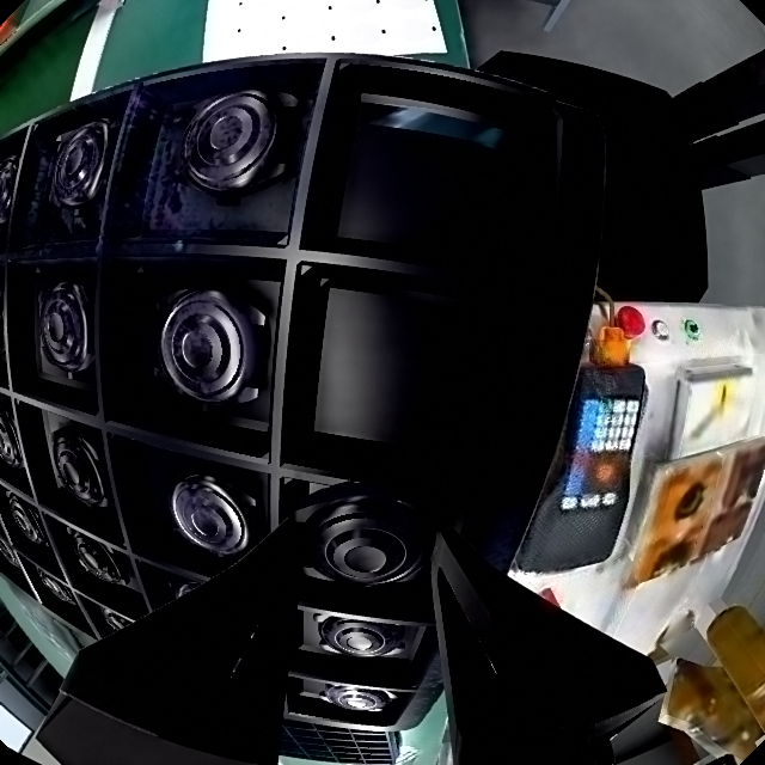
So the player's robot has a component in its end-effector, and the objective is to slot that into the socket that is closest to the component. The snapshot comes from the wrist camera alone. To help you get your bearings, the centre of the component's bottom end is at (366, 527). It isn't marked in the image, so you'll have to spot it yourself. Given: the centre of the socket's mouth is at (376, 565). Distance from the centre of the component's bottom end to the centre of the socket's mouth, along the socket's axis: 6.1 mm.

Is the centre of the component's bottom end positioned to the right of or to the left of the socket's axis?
Left

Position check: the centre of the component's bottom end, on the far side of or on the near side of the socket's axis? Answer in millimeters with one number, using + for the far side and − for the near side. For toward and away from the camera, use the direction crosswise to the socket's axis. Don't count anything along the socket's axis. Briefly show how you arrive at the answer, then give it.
Leading end at (366, 527), socket at (376, 565)
Gap along the axis ≈ 6.1 mm
Pushed straight in, it lands at (368, 516)
Its miss has a component of 48.0 px to the near side
Scale that way ≈ 2.25 px/mm
Offset = 48.0 / 2.25 = 21.3 mm
Answer: -21.3

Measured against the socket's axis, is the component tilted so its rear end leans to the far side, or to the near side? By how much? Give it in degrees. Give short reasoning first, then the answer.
If it were straight, the component would be seen about 38° from end-on
It's seen about 46° from end-on
Its rear end leans 46 - 38 = 8° to the far side, so its leading end points to the near side
Answer: Far side, 8°

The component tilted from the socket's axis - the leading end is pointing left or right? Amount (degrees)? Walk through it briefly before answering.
Leading end at (366, 527)
10 mm back along its center line: (366, 552)
If it were straight, that would be at (363, 549)
The difference has a component of 2.7 px right
At about 3.6 px/mm, that's 2.7 / 3.6 = 0.8 mm
Its rear end leans asin(0.8 / 10) = 5° that way, so its leading end points left
Answer: Left, 5°
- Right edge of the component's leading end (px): (431, 529)
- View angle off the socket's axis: 44°
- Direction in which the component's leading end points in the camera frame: [-0.02, -0.39, 0.92]
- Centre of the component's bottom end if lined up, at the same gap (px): (375, 577)
